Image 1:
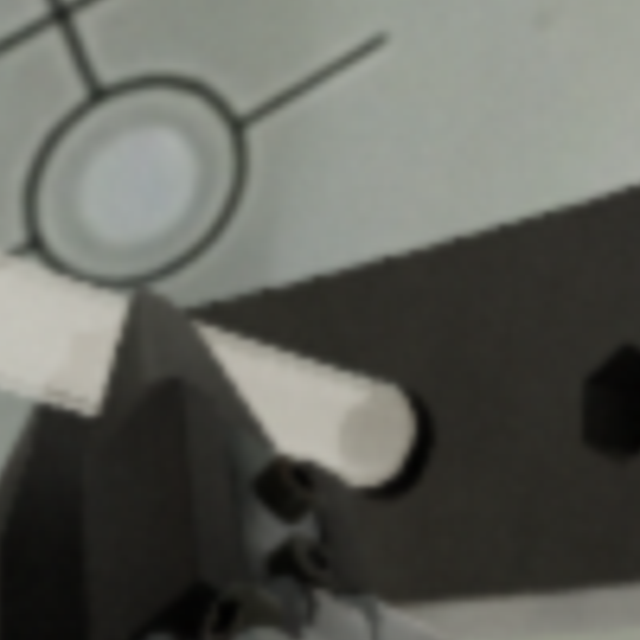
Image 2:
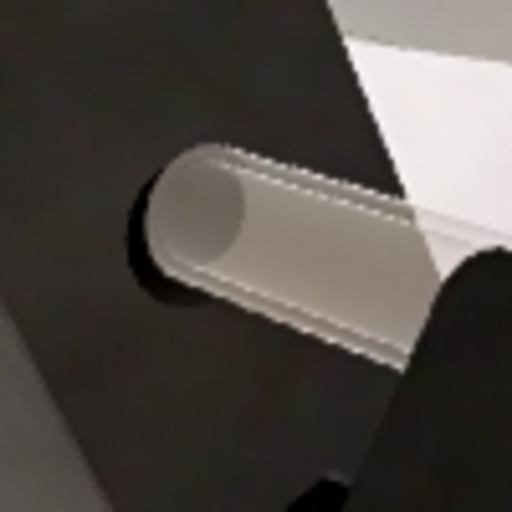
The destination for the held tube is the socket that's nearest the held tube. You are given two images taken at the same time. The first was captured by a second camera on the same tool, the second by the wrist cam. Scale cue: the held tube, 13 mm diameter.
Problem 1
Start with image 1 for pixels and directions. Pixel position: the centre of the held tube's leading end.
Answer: (370, 435)
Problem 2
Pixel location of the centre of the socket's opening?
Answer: (392, 445)
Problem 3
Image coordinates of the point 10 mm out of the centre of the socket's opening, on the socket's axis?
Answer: (329, 431)
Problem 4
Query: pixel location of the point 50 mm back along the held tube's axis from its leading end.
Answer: (63, 341)
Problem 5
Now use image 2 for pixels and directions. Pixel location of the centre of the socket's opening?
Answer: (189, 235)
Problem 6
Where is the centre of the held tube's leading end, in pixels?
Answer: (203, 213)
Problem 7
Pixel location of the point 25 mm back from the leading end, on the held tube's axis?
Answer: (388, 279)
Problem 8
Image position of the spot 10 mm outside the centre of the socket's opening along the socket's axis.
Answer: (251, 245)
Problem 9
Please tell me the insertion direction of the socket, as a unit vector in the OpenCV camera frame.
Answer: [-0.64, -0.03, 0.77]
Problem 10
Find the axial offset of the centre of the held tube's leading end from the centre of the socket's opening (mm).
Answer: 2.0 mm
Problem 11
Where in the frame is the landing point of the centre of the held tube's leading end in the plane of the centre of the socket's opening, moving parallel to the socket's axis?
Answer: (191, 212)
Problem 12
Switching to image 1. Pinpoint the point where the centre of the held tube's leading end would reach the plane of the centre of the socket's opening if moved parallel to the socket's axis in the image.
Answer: (382, 437)
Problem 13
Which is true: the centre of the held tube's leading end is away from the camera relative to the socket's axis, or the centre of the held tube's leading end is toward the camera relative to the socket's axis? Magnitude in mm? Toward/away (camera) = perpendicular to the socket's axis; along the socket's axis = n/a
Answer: Away, 2.0 mm
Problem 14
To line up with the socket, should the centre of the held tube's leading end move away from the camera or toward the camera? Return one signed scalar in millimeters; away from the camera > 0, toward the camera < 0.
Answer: -2.0
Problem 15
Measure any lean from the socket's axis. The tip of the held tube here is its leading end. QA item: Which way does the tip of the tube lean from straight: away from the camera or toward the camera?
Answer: The tip leans 9° away from the camera.
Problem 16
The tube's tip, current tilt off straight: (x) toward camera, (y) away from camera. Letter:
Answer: y
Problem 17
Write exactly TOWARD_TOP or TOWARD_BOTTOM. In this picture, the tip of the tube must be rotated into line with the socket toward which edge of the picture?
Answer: TOWARD_TOP
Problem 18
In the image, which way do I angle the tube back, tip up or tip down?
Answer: Tip up
